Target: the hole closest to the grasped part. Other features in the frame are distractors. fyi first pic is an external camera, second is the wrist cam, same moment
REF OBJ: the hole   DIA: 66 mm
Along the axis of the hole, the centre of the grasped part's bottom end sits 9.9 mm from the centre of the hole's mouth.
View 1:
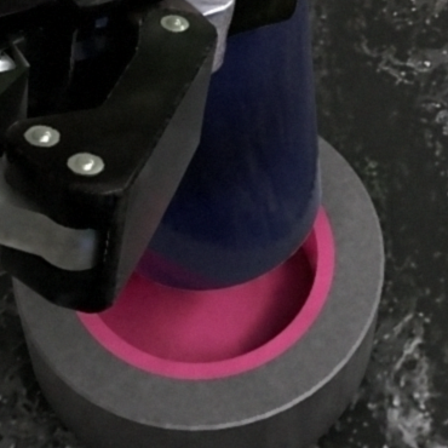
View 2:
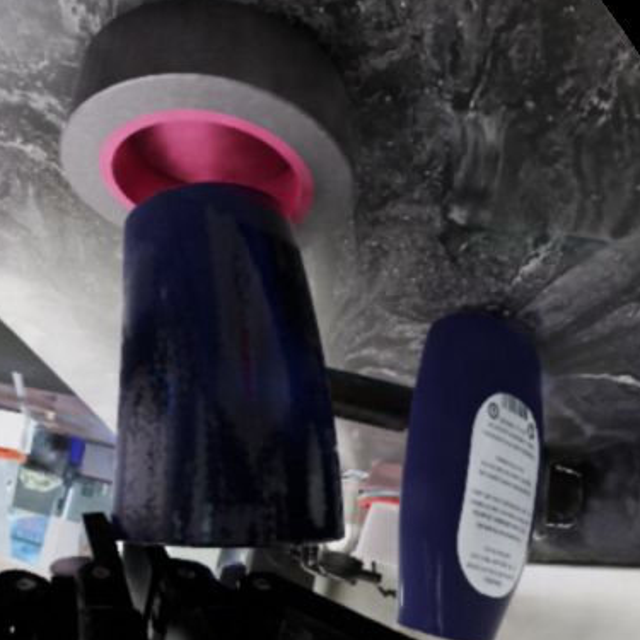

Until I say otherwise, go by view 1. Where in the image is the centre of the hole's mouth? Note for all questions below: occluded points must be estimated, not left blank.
(199, 253)
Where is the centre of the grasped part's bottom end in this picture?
(214, 206)
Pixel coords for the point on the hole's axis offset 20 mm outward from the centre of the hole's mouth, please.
(198, 218)
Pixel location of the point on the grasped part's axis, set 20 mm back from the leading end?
(202, 159)
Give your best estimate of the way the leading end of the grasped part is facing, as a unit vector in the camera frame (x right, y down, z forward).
[0.12, 0.67, 0.73]
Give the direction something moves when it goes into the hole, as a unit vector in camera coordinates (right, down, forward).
[-0.05, 0.53, 0.84]
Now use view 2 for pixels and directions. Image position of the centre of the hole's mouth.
(205, 184)
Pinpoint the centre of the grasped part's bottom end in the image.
(206, 224)
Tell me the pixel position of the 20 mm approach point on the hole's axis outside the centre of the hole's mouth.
(199, 231)
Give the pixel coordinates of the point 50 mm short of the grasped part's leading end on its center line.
(221, 359)
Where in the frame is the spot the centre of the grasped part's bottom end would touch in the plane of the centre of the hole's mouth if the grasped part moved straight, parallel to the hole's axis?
(209, 201)
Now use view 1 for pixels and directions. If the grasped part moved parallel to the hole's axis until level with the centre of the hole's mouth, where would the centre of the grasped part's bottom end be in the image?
(215, 223)
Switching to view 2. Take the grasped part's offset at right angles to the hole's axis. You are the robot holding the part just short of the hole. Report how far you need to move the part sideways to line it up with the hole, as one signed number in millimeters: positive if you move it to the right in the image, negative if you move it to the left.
-2.1 mm
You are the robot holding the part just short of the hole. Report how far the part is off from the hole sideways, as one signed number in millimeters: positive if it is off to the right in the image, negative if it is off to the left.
+2.1 mm
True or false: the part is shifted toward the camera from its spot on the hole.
False
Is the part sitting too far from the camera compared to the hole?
Yes
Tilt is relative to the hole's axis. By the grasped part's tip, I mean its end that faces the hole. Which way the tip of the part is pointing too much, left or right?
It points too much to the left.
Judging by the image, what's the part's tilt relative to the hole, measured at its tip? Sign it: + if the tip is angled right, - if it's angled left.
-14°
